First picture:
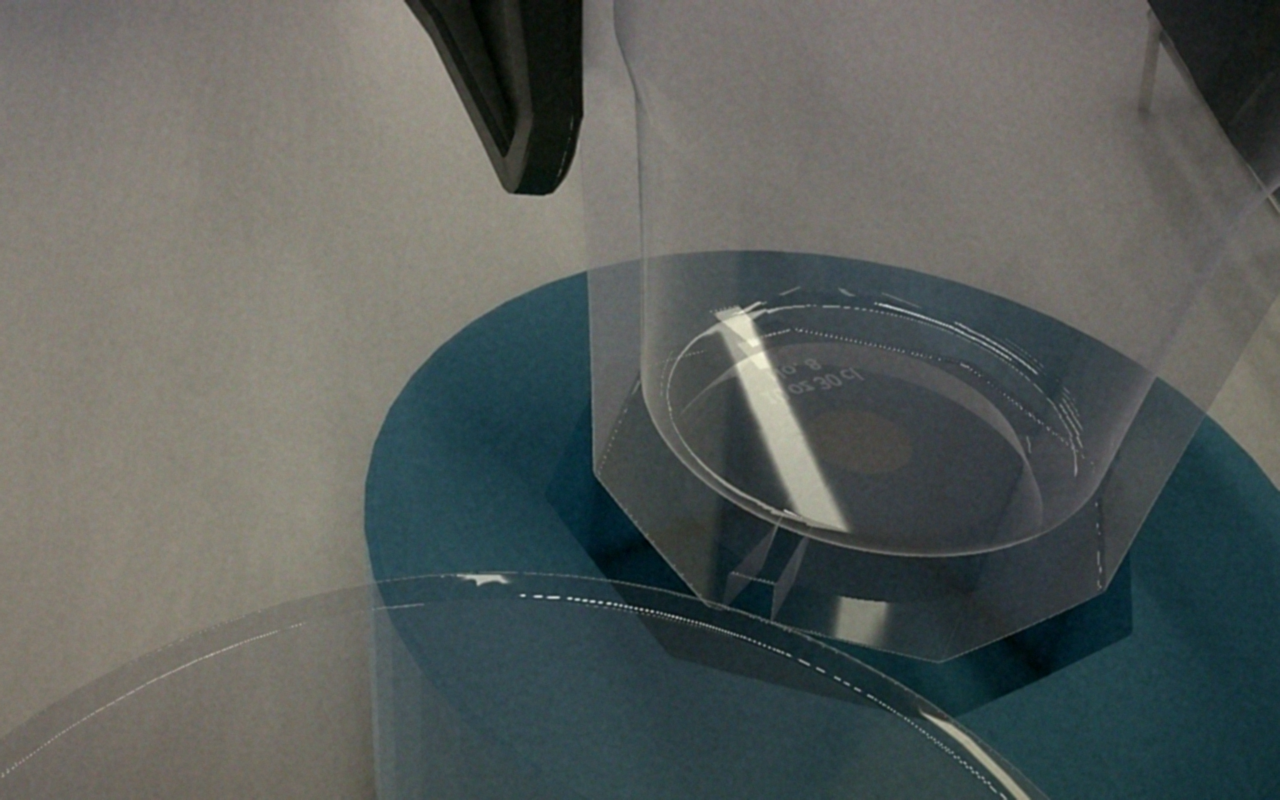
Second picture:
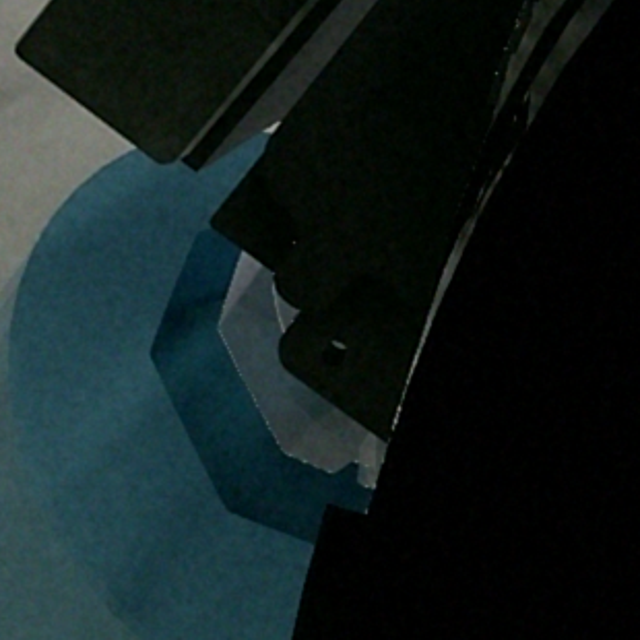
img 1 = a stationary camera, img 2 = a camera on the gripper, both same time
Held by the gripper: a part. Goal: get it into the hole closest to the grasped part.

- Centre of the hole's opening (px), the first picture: (844, 487)
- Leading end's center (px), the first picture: (853, 470)
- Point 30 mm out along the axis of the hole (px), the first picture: (889, 292)
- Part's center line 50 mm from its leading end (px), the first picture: (943, 97)
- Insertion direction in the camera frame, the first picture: [-0.09, 0.80, 0.59]
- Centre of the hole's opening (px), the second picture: (339, 363)
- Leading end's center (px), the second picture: (368, 339)
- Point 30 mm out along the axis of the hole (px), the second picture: (426, 280)
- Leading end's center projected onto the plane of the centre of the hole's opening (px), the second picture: (351, 354)
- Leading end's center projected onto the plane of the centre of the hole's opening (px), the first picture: (845, 507)
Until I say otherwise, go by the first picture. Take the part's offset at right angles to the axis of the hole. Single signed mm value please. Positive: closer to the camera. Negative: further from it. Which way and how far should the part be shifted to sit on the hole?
-4.0
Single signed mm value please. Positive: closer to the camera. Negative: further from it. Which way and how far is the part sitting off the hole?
4.0
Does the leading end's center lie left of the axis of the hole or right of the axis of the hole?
Right
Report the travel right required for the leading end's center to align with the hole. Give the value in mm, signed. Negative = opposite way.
-0.7
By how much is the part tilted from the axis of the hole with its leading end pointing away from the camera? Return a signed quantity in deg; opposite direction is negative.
-1
